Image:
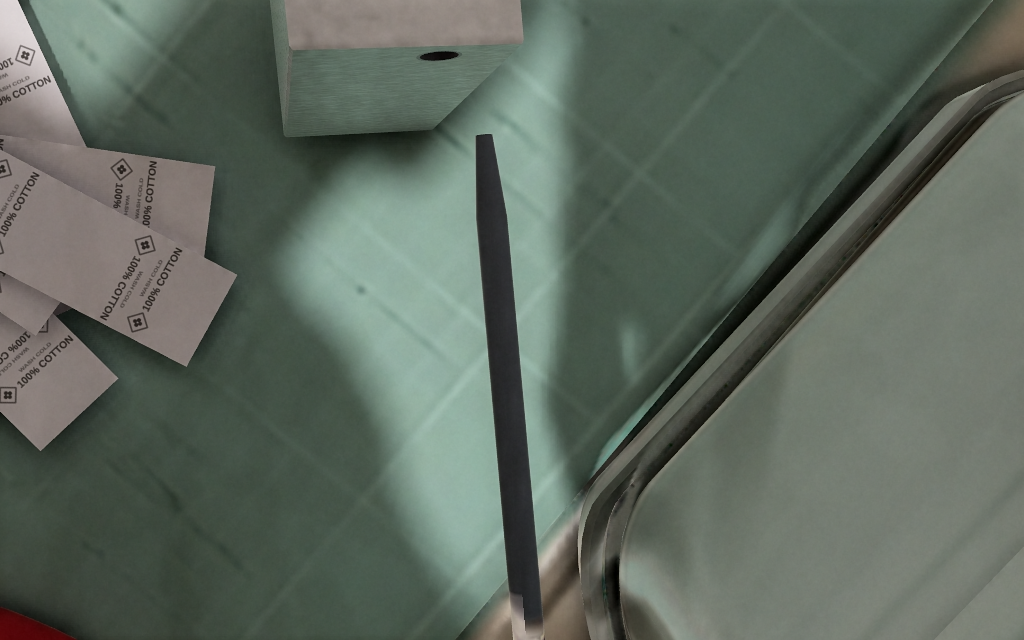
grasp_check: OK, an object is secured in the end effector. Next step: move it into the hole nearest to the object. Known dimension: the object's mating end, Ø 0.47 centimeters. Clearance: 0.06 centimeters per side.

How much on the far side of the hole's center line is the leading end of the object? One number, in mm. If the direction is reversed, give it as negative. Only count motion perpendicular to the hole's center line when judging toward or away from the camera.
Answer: -3.5
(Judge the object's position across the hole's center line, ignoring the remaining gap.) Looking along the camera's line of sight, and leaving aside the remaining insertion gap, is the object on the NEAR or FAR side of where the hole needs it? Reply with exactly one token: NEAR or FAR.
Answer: NEAR
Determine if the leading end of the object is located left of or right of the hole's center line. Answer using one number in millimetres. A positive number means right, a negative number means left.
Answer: 5.5
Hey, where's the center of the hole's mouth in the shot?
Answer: (439, 56)
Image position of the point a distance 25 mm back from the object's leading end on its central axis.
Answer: (499, 305)
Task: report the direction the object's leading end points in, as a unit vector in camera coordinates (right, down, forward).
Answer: [-0.09, -0.99, -0.07]
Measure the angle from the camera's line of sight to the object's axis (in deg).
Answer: 82.6°
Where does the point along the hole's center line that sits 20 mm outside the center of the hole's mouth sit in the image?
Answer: (451, 191)
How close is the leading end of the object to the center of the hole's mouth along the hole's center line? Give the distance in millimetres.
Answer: 12.6 mm
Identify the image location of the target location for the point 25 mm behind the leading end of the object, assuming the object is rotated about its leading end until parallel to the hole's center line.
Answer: (499, 305)
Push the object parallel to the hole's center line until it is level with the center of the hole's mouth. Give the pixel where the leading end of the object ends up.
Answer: (476, 47)
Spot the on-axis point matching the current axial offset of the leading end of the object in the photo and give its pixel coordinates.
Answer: (447, 141)
